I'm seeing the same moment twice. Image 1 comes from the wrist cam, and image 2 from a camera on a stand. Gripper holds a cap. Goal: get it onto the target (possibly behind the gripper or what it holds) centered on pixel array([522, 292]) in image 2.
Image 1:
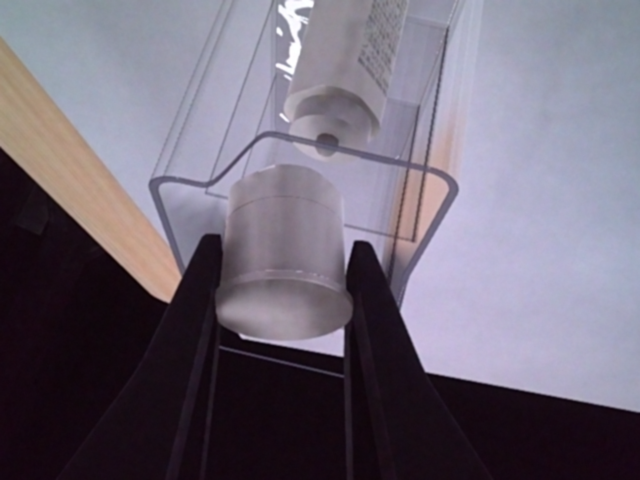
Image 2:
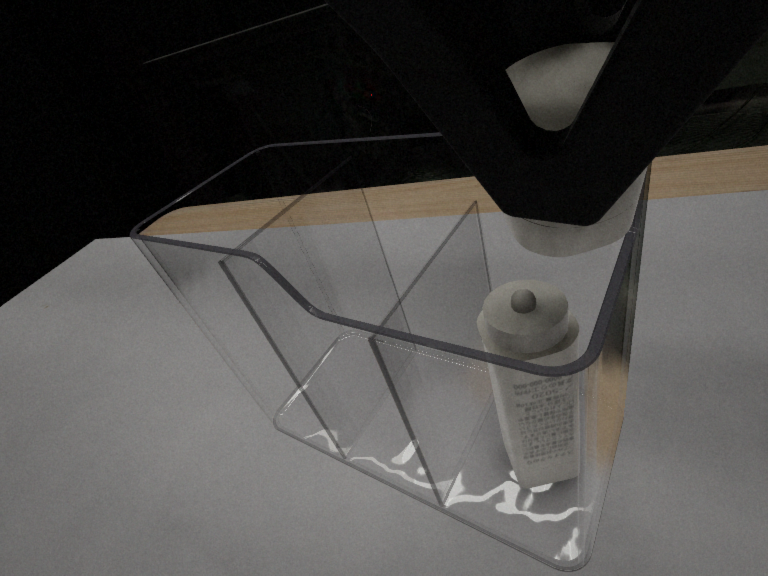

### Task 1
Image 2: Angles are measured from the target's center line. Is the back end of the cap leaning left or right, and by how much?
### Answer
Right, 4°
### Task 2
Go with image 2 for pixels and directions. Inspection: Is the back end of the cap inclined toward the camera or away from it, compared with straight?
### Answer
The back end is inclined 14° toward the camera.
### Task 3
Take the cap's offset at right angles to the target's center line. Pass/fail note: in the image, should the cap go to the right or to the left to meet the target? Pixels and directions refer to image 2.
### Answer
To the left
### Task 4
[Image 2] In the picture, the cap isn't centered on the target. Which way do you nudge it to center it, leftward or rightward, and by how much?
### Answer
Leftward, 9.4 mm
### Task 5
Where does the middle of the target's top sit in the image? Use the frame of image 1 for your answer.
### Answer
(324, 153)
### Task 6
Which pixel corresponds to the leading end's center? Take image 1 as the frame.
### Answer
(286, 201)
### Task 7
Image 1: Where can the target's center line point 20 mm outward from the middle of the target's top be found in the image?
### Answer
(305, 226)
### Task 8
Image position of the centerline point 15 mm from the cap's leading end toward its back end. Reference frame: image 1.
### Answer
(284, 261)
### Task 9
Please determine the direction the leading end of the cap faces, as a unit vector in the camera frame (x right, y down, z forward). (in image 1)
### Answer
[0.00, -0.84, 0.54]
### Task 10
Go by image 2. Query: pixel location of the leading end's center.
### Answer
(564, 211)
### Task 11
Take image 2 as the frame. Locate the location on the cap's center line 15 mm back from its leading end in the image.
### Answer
(570, 147)
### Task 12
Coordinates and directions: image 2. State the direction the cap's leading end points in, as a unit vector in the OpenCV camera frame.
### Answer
[0.26, 0.59, 0.77]
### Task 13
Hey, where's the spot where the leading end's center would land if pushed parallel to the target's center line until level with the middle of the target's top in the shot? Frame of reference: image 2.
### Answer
(566, 284)
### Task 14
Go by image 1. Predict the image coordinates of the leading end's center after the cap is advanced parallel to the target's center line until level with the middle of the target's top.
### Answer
(306, 128)
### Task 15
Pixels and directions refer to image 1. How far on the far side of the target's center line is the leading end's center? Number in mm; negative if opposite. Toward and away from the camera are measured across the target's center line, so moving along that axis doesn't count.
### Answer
-7.9
